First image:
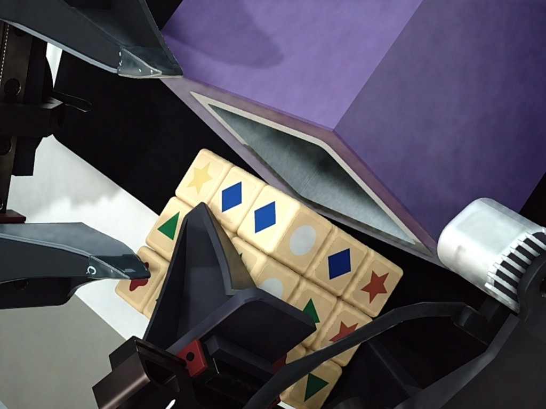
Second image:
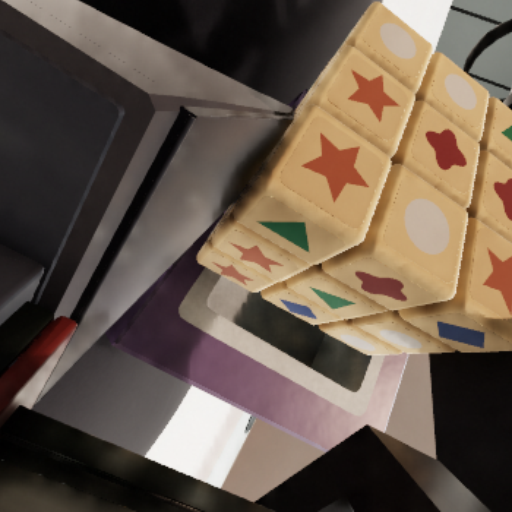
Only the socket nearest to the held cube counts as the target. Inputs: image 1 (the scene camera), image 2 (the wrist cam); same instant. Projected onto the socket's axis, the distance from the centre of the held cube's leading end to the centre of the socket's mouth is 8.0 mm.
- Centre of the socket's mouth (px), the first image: [310, 173]
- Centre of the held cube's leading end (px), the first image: [303, 206]
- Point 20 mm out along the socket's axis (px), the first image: [276, 223]
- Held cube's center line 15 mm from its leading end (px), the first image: [280, 245]
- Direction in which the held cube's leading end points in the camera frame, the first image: [0.52, -0.85, 0.01]
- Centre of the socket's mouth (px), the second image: [330, 265]
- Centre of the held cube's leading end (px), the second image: [324, 226]
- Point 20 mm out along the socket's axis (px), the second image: [364, 262]
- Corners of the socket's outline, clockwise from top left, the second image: [305, 148], [414, 239], [357, 396], [202, 304]
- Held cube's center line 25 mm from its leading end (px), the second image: [363, 201]
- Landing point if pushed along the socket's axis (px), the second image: [312, 229]
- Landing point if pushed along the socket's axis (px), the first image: [317, 187]

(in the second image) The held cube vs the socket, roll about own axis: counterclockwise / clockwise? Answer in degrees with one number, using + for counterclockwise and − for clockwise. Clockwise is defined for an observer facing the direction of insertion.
2

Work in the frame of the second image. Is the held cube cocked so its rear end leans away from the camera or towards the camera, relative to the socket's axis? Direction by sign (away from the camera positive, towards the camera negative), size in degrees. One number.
-4

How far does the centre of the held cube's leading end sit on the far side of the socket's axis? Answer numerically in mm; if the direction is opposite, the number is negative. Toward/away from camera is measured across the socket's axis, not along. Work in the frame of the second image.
-5

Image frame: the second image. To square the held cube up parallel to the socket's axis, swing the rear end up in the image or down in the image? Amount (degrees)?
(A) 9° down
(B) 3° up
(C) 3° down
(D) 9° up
A

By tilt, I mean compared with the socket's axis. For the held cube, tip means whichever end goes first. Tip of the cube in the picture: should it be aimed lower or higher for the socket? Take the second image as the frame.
higher

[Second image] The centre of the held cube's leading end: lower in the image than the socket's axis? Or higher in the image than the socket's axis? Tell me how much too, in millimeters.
13 mm higher

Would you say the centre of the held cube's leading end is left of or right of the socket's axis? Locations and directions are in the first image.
Right

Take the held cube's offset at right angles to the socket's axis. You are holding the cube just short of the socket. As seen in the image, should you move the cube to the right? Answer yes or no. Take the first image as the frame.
No
